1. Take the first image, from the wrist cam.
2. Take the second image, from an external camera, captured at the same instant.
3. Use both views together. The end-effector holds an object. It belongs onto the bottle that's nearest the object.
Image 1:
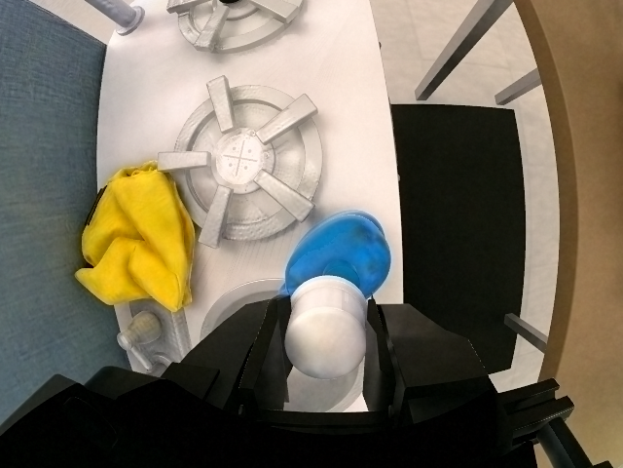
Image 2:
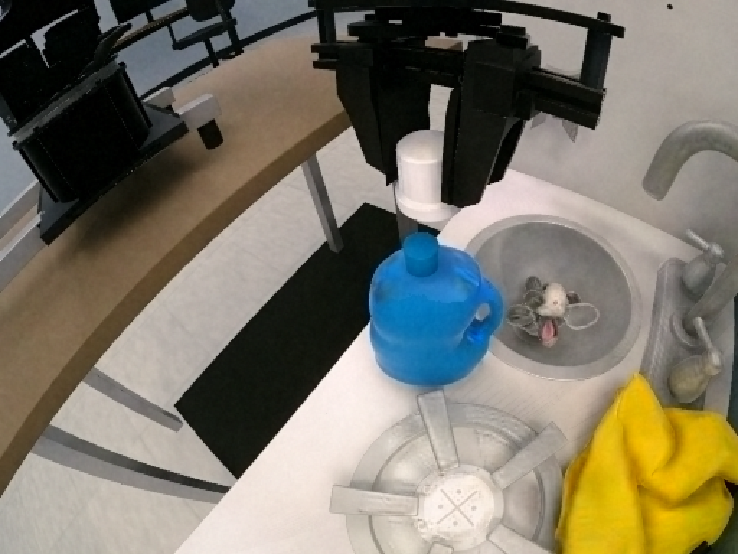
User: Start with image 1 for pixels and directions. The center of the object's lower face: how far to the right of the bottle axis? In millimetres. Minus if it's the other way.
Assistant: -4.6
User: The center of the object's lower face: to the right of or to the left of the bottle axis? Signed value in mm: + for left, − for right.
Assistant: 4.6
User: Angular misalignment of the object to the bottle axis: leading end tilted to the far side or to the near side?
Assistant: far side
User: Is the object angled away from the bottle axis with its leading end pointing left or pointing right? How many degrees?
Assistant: 0 degrees
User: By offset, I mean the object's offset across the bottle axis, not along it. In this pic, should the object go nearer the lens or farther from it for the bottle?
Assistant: Nearer
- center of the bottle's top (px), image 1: (340, 284)
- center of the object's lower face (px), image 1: (327, 314)
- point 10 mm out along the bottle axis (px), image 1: (341, 291)
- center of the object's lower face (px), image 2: (431, 198)
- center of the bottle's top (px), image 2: (420, 244)
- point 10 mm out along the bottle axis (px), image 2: (419, 227)
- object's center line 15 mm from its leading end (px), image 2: (428, 165)
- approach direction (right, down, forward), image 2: [0.16, 0.61, 0.78]
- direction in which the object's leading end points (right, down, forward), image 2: [0.18, 0.58, 0.79]
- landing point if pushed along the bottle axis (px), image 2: (433, 245)
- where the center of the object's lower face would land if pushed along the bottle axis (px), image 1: (329, 290)
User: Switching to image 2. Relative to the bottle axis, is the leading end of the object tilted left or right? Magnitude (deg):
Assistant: 1 degree right
